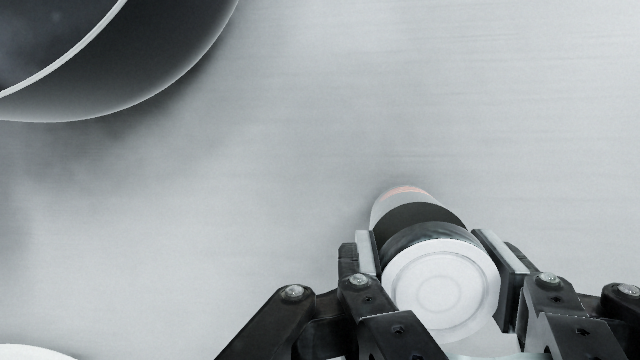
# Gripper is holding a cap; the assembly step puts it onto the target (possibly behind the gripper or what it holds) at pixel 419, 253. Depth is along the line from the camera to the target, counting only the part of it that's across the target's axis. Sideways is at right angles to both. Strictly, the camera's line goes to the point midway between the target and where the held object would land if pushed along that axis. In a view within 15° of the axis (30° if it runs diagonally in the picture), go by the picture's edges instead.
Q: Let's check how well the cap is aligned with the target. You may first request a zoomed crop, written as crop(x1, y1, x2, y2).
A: crop(280, 130, 510, 360)
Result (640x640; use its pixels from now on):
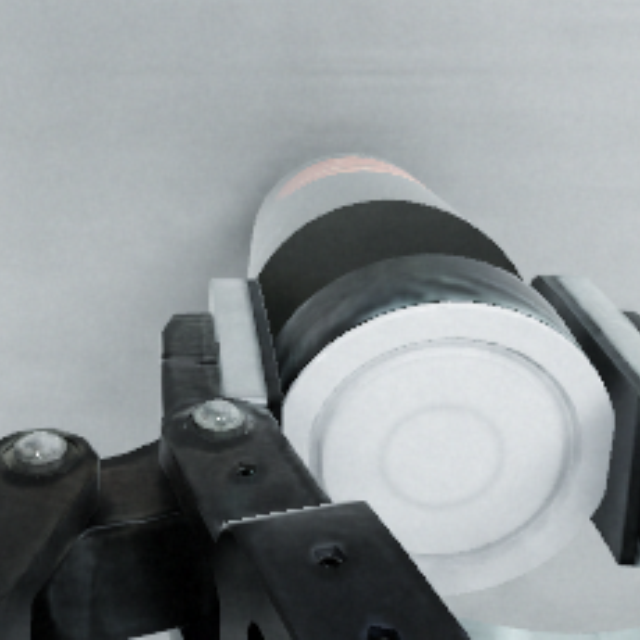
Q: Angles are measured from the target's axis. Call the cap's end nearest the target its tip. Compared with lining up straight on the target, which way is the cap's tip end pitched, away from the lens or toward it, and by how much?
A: Toward the lens, 18°
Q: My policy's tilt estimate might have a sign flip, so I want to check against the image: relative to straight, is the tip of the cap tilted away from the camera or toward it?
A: The tip is tilted toward the camera.
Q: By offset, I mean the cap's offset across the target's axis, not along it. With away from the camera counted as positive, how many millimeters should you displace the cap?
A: -4 mm
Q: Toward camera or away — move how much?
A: 4 mm toward the camera.
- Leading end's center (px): (417, 397)
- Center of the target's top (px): (388, 344)
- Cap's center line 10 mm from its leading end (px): (436, 444)
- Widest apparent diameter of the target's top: 301 px
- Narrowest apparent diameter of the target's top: 286 px
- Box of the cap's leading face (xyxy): [259, 254, 578, 527]
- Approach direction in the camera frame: [0.14, -0.06, 0.99]
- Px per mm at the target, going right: 7.4
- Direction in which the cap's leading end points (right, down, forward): [0.02, -0.34, 0.94]
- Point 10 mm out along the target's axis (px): (395, 363)
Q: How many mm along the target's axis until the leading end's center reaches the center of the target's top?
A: Unclear from nearly end-on: roughly 9 to 27 mm. A side view would settle it.
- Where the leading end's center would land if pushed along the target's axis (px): (406, 372)
